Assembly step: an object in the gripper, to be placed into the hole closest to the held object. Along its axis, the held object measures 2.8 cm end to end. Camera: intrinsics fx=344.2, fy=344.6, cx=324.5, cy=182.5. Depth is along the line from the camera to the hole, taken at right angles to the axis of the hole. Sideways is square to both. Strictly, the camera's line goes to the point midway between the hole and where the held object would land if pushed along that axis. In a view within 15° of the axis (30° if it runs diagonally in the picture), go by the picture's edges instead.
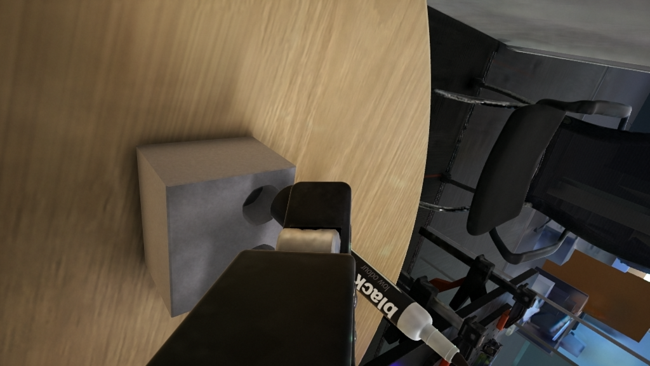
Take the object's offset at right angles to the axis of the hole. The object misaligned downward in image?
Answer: No

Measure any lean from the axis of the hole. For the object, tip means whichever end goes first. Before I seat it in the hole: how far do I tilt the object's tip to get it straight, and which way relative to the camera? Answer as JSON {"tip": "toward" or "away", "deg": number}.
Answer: {"tip": "away", "deg": 10.8}

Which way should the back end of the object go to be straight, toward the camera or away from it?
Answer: Toward the camera, by 10.8°.

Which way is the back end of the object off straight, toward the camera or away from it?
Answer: Away from the camera, by 10.8°.
